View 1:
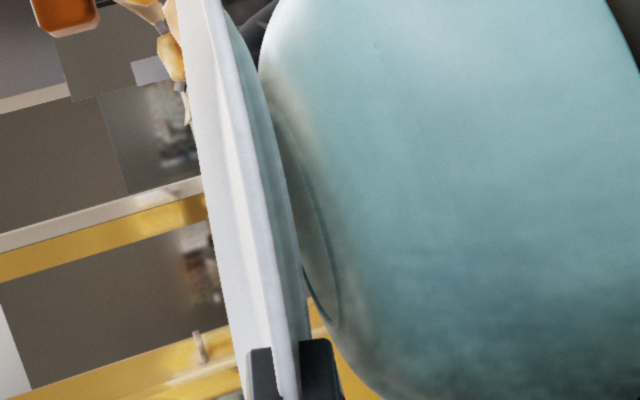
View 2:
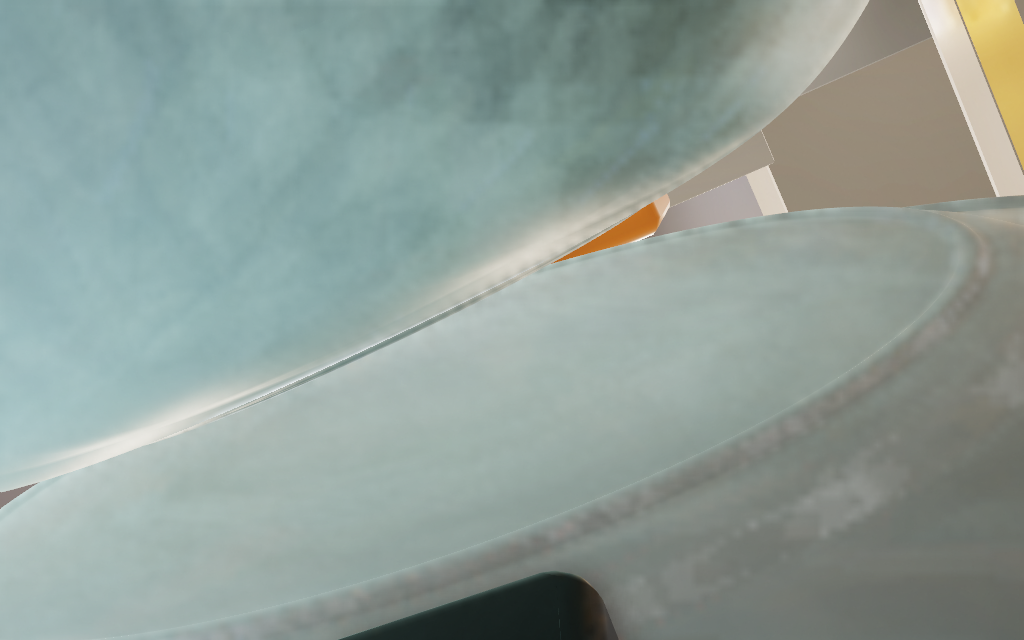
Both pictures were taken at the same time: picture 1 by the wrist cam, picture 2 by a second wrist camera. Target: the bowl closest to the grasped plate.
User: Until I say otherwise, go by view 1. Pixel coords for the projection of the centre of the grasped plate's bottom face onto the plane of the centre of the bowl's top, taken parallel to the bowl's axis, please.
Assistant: [296, 222]
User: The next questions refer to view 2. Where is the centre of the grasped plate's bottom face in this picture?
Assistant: [444, 375]
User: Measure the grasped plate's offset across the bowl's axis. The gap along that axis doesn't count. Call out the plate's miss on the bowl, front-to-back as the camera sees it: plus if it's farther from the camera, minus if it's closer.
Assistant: +3.4 mm
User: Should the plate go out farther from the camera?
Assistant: No
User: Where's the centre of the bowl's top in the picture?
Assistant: [390, 309]
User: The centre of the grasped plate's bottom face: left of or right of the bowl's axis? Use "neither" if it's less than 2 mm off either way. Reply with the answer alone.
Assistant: right
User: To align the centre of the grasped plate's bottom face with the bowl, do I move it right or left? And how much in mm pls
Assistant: left, 2.4 mm
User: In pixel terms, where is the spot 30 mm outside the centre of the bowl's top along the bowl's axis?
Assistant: [496, 529]
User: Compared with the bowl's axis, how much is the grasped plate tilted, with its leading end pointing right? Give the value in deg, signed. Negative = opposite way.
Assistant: 6
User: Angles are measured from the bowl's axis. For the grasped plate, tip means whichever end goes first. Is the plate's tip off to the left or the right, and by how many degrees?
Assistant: The right, 6°
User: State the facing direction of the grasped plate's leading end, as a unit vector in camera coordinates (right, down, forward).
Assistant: [-0.32, -0.93, -0.18]
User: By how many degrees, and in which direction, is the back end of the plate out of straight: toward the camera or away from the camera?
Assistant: 3°, away from the camera
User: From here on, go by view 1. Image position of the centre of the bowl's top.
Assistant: [298, 221]
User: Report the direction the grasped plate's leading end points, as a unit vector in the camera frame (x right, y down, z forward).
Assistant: [0.97, -0.18, 0.19]
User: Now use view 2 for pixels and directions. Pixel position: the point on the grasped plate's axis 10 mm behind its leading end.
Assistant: [470, 449]
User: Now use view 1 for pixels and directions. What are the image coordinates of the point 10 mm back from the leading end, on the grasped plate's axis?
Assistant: [234, 238]
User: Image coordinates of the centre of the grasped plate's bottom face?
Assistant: [265, 232]
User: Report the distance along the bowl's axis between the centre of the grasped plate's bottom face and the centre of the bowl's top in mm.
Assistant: 10.5 mm
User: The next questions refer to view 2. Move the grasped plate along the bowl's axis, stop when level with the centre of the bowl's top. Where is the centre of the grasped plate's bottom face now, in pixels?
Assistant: [407, 299]
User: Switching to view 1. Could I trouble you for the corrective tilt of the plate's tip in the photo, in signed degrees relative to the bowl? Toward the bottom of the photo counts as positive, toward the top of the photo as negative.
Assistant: -7°
